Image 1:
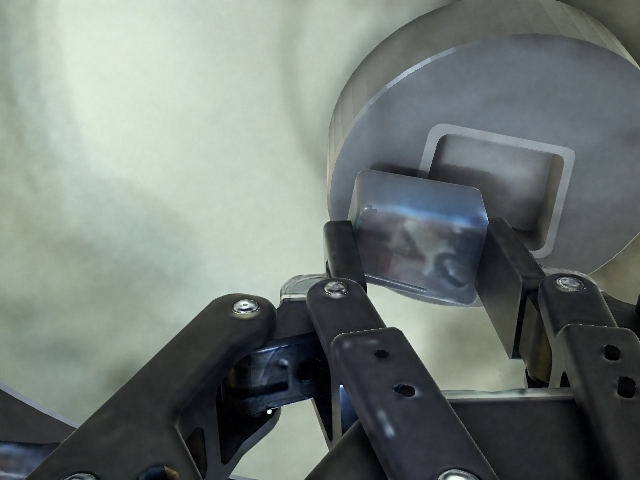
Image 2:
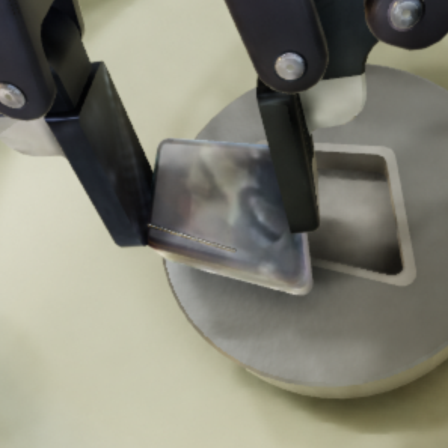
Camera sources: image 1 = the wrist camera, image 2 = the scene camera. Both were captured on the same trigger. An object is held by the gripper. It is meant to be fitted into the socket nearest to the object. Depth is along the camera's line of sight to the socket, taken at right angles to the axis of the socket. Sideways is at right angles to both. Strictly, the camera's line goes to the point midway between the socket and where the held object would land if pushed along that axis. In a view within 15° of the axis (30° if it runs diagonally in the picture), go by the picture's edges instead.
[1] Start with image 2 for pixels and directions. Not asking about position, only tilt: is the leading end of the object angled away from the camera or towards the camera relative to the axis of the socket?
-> away
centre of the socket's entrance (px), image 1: (494,196)
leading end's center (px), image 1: (416,221)
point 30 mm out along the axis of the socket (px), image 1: (517,269)
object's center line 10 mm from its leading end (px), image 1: (420,246)
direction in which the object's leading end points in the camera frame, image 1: [0.01, -0.72, 0.69]
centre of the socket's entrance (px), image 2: (327,207)
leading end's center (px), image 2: (242,227)
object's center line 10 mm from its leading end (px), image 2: (232,213)
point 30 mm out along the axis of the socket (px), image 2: (310,146)
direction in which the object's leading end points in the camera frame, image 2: [0.16, 0.24, 0.96]
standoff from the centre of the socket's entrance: 4.9 mm
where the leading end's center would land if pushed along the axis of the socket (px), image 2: (247,234)
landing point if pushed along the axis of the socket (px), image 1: (414,211)
